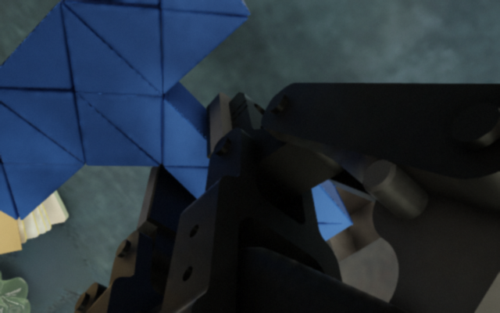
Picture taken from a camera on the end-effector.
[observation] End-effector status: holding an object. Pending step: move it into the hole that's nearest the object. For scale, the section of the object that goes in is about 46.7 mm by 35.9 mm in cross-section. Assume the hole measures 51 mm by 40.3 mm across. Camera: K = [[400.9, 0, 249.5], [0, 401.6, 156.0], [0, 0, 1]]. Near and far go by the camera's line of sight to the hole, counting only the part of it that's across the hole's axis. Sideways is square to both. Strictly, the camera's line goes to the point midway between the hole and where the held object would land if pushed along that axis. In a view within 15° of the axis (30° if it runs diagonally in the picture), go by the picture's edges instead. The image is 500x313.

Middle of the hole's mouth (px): (356, 203)
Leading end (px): (306, 207)
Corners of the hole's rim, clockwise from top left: (313, 192), (373, 151), (413, 217), (337, 263)
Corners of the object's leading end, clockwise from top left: (269, 195), (322, 156), (356, 224), (288, 268)
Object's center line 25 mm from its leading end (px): (271, 174)
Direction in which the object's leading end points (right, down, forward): [0.64, 0.60, 0.48]
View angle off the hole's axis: 45.7 degrees
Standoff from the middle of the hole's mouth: 34 mm
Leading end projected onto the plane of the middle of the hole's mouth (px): (348, 244)
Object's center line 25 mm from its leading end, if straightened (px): (270, 175)
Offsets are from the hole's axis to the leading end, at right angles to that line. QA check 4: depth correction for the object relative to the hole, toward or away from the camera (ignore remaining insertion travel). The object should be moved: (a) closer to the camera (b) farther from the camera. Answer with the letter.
b
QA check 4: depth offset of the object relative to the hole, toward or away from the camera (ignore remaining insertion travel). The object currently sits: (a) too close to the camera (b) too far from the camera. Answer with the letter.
a
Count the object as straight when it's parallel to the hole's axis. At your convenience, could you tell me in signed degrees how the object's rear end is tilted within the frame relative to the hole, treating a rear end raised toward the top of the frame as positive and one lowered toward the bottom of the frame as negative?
+1.5°
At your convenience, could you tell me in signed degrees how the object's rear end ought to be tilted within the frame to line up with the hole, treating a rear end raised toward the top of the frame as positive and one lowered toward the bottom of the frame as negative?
-1.5°
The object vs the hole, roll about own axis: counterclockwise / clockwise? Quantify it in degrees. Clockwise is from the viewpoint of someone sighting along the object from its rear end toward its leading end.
Counterclockwise, 2.6 degrees
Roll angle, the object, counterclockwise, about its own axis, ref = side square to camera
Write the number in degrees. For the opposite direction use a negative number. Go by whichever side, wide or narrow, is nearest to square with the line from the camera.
-17.8
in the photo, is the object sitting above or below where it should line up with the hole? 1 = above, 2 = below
2
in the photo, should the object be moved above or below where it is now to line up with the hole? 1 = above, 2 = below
1
